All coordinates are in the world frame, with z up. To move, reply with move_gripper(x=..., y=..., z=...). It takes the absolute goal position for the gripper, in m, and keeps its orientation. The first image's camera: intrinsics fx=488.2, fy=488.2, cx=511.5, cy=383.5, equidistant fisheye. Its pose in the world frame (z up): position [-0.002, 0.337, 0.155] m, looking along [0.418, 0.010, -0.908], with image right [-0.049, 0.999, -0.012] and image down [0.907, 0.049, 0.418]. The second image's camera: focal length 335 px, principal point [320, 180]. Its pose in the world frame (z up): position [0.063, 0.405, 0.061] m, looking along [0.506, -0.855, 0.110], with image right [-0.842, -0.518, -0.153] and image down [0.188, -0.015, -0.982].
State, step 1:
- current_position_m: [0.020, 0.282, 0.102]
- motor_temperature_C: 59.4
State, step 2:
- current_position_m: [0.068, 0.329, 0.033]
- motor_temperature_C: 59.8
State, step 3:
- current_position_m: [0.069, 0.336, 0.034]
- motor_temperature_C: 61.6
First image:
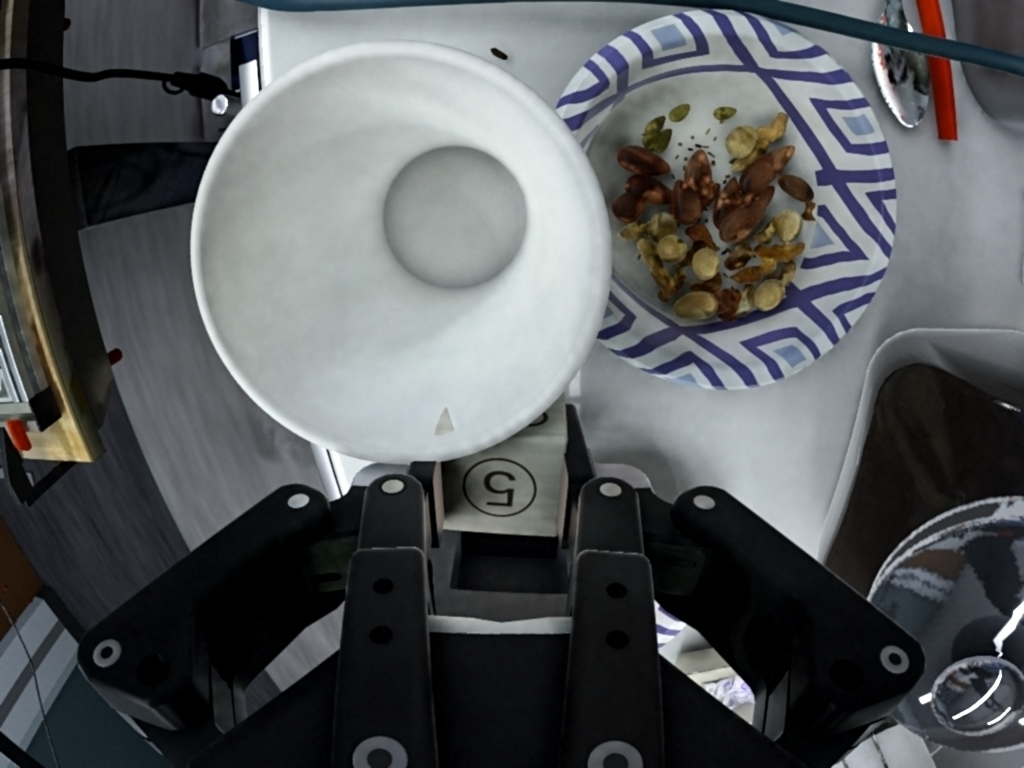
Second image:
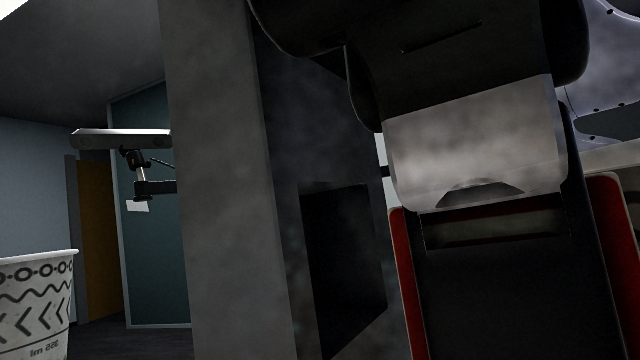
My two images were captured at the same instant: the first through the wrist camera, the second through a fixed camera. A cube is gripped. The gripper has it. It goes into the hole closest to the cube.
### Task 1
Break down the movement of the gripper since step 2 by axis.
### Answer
[0.001, 0.007, 0.001]
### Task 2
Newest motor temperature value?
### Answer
61.6 C
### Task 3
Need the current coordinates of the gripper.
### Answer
[0.069, 0.336, 0.034]
